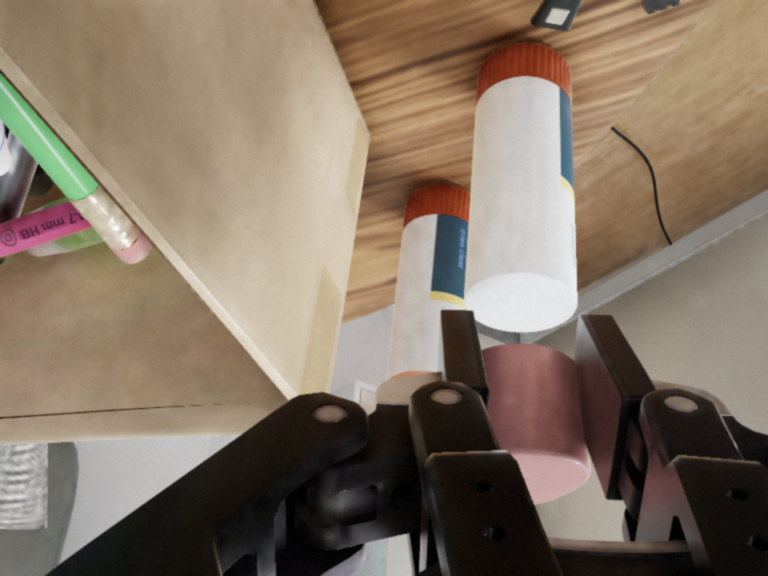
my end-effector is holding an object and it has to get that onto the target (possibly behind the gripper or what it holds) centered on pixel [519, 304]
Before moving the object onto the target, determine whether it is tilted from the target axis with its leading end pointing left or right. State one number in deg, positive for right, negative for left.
-3
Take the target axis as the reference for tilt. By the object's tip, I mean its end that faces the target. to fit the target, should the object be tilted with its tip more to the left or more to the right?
right
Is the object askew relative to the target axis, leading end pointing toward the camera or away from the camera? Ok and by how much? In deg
Away, 4°
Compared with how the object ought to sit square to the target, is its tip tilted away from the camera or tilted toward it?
Away from the camera
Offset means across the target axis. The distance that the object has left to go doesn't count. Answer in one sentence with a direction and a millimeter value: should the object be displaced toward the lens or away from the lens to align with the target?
It should be displaced 2.8 mm away from the lens.
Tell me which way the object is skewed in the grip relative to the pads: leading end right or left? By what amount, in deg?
Right, 2°
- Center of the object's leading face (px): (517, 377)
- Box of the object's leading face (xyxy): [455, 342, 580, 407]
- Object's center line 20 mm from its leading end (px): (520, 459)
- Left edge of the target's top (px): (463, 303)
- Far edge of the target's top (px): (519, 332)
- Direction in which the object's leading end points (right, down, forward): [0.07, -0.79, 0.61]
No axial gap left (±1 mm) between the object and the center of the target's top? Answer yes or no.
No
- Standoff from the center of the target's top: 20.9 mm
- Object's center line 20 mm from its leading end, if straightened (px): (515, 462)
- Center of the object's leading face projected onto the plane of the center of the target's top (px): (518, 298)
